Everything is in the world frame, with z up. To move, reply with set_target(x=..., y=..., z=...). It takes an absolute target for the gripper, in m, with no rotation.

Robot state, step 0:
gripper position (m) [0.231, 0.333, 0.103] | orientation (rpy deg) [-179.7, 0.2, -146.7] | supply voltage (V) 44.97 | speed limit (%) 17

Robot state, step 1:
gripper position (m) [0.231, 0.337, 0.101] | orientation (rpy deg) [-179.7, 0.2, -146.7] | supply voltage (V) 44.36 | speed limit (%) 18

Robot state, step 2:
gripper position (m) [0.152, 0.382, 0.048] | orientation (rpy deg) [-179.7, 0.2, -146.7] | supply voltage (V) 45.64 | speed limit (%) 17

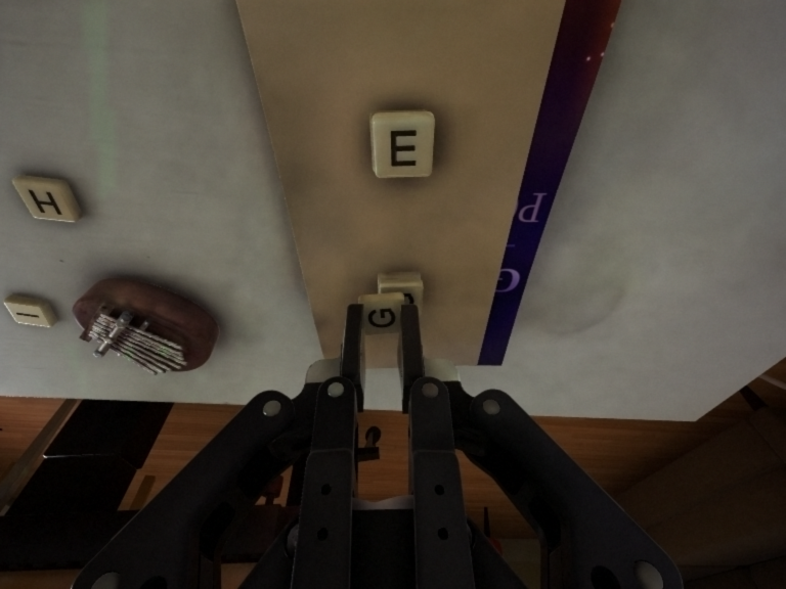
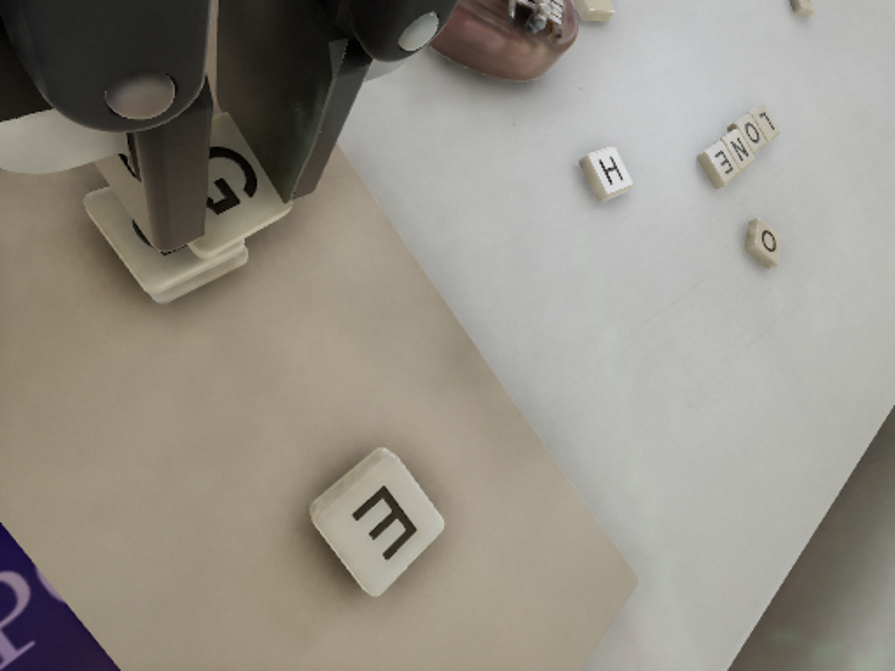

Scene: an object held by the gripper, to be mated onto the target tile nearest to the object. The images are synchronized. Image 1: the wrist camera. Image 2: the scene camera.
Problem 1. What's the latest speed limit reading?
17%

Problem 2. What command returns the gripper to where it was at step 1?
set_target(x=0.231, y=0.337, z=0.101)
